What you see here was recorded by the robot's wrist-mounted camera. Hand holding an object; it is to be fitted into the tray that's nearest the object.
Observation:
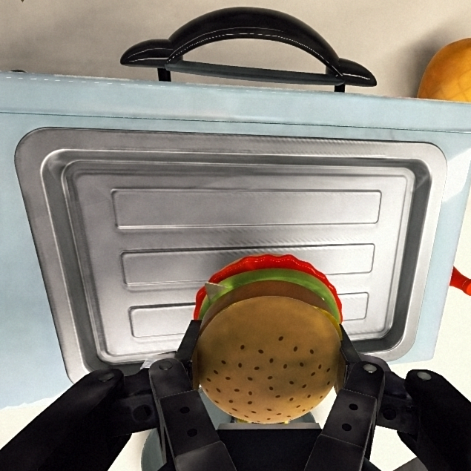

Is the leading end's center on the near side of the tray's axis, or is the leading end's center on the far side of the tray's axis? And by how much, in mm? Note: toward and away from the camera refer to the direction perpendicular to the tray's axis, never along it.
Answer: 13.4 mm to the far side
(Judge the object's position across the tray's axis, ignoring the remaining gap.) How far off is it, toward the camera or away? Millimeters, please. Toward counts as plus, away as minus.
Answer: -13.4 mm
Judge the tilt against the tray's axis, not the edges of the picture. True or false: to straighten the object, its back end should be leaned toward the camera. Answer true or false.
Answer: true
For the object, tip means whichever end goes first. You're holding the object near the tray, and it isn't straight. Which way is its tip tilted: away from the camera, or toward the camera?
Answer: toward
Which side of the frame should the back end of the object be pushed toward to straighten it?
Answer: Right
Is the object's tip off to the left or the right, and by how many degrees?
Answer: The right, 12°
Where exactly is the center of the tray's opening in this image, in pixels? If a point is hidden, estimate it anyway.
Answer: (260,271)
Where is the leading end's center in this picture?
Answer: (266,305)
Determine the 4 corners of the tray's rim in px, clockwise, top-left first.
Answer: (37,150), (434,160), (400,347), (89,379)
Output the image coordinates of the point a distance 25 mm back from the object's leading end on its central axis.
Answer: (266,334)
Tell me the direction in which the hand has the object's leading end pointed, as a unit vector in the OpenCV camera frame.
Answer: [-0.05, -0.52, 0.85]
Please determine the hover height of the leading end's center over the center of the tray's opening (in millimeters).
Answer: 18.6
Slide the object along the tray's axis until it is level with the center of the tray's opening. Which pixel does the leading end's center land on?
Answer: (261,292)
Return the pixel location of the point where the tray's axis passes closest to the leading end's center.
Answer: (265,282)
